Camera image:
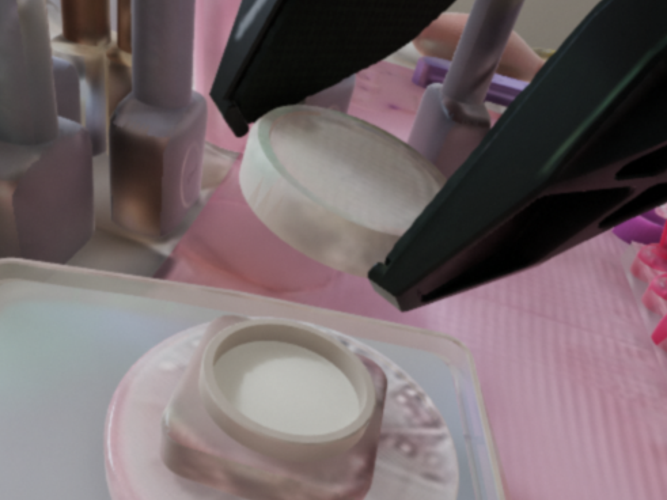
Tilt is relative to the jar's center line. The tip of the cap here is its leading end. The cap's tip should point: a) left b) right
b
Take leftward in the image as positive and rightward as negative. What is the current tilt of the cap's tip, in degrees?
8°
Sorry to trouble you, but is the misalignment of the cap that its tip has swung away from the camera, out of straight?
Yes
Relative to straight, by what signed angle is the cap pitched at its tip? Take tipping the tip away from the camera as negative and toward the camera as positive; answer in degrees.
-2°
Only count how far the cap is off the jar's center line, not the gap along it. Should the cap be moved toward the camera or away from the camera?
toward the camera
